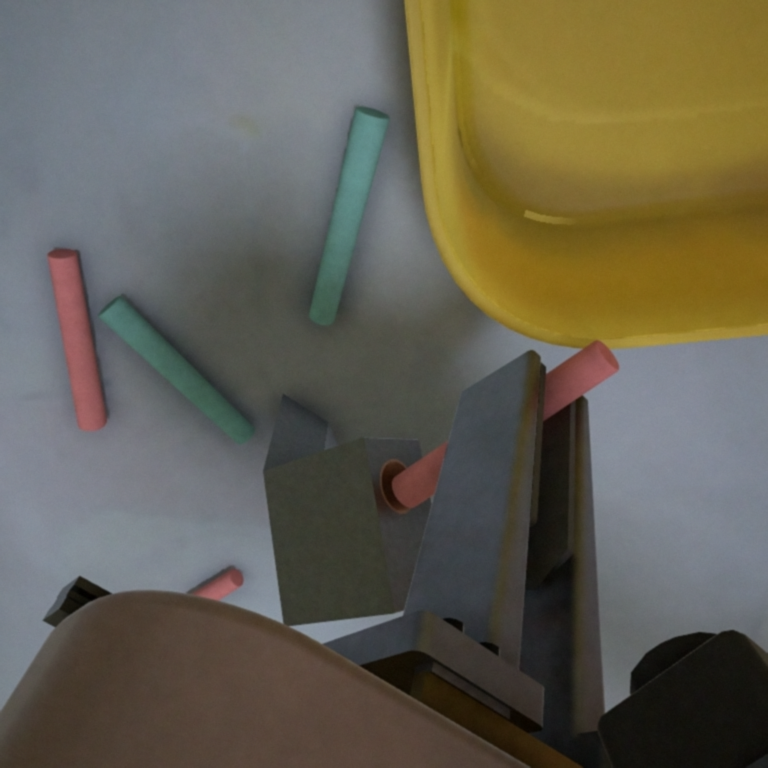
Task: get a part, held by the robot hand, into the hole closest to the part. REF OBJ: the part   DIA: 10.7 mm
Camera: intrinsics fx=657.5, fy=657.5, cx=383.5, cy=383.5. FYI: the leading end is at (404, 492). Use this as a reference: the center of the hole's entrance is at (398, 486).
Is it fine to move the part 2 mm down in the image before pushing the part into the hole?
No. That move goes the wrong way. Tilt the part's back end 16° down in the image, pivoting on its leading end. Move the part 2 mm up in the image. Then push it straight in.
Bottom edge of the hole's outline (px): (404, 510)
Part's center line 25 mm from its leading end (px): (464, 451)
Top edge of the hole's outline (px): (391, 461)
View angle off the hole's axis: 52°
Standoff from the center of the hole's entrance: 3 mm
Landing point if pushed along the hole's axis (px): (396, 494)
